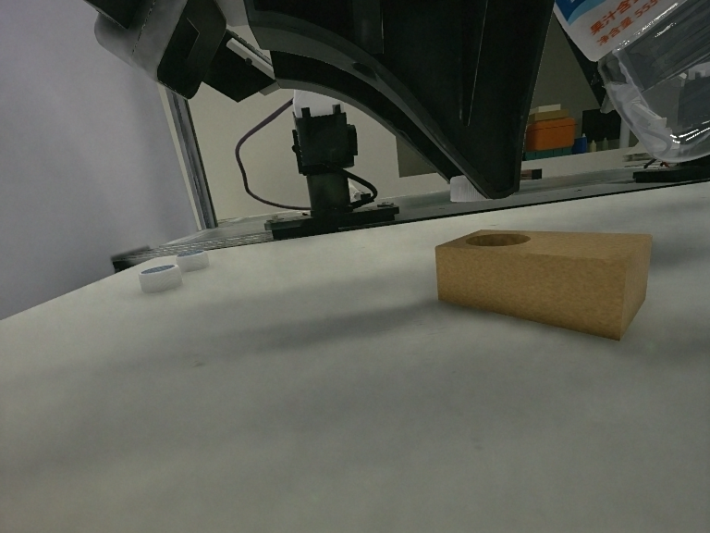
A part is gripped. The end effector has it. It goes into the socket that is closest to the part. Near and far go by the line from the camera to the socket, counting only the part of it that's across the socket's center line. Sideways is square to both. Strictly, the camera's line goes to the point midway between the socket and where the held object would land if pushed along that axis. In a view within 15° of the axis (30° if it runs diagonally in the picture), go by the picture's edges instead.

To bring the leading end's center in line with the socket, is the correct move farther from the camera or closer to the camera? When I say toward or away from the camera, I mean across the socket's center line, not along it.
closer
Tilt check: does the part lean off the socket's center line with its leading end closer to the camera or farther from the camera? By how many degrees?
farther, 1 degree
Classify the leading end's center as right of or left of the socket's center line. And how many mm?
left, 7 mm
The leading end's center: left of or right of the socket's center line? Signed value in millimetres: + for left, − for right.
+7
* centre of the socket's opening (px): x=496, y=239
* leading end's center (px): x=480, y=197
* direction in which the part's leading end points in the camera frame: [0.13, 0.95, 0.27]
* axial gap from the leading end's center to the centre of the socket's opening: 20 mm
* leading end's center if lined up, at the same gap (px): x=496, y=197
